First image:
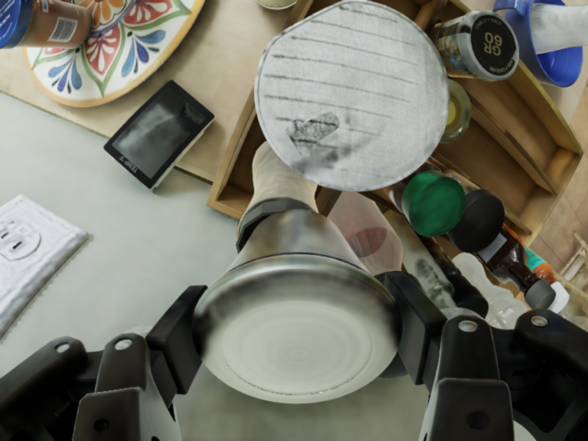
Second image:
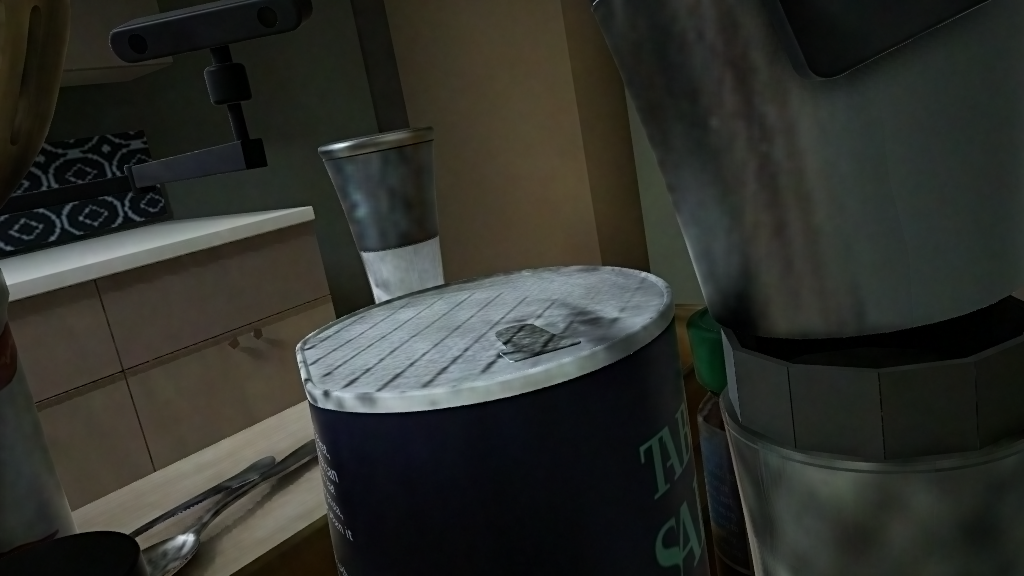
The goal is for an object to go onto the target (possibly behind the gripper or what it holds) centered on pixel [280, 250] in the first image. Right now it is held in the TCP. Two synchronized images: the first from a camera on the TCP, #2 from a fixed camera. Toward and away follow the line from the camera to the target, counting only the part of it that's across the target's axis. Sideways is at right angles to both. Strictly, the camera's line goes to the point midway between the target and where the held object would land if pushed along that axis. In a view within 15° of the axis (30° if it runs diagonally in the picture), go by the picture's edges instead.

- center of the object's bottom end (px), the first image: x=296, y=255
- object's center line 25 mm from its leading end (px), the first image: x=296, y=286
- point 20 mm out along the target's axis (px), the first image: x=278, y=276
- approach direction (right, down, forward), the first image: [0.00, -0.46, 0.89]
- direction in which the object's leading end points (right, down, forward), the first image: [0.01, -0.39, 0.92]
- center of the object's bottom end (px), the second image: x=857, y=283
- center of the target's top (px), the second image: x=868, y=318
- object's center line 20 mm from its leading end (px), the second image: x=836, y=163
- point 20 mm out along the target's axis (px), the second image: x=858, y=189
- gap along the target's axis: 3 mm
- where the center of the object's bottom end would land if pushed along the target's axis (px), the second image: x=859, y=303
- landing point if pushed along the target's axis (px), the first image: x=296, y=251

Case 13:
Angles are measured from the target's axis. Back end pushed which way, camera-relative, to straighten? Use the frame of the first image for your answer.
Away from the camera.

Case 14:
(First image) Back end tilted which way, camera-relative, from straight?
Toward the camera.

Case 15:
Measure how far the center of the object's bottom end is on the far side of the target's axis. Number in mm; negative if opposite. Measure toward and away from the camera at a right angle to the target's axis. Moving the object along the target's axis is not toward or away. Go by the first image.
0

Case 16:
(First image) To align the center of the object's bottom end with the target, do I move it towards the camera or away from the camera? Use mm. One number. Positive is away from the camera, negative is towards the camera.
0

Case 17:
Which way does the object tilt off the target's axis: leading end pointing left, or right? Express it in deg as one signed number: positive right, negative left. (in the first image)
0.8

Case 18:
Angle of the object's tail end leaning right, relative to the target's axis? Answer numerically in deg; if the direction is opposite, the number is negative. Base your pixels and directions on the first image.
-0.8

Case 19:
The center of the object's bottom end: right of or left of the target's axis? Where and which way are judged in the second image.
left

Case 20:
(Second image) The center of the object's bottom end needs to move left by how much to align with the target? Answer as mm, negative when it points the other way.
-1
